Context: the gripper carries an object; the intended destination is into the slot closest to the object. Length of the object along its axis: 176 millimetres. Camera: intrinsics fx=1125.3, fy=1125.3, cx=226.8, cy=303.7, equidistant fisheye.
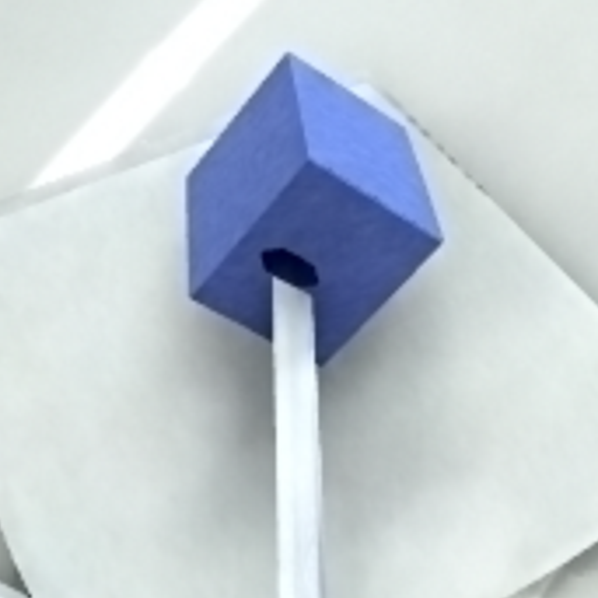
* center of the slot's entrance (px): (290, 268)
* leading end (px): (292, 286)
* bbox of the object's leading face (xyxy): [272, 275, 311, 297]
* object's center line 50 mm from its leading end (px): (300, 531)
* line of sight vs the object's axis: 45 deg
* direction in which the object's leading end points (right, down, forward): [0.01, -0.72, 0.70]
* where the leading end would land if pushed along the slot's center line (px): (291, 278)
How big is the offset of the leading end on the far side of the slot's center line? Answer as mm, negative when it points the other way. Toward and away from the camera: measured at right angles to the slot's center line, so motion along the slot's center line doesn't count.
2.3
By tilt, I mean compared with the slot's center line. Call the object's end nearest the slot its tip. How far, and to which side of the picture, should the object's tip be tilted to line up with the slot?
4° to the left
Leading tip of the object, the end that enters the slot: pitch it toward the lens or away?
Away
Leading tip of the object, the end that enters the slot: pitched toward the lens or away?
Toward the lens
